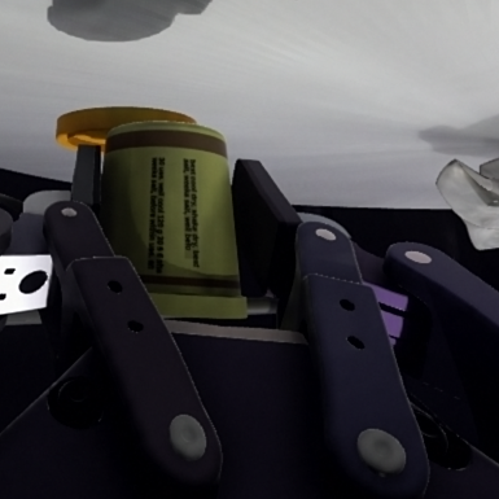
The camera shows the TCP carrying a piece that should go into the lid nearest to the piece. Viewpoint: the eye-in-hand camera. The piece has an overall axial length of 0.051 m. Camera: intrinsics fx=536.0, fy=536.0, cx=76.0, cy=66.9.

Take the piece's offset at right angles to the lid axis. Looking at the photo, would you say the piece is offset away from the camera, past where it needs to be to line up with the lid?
No
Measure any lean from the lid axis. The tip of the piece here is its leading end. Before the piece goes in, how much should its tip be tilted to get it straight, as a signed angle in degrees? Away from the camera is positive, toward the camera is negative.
-2°
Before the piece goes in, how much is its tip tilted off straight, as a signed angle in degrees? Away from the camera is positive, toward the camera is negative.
+2°
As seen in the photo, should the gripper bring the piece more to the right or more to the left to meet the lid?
It should bring it more to the left.
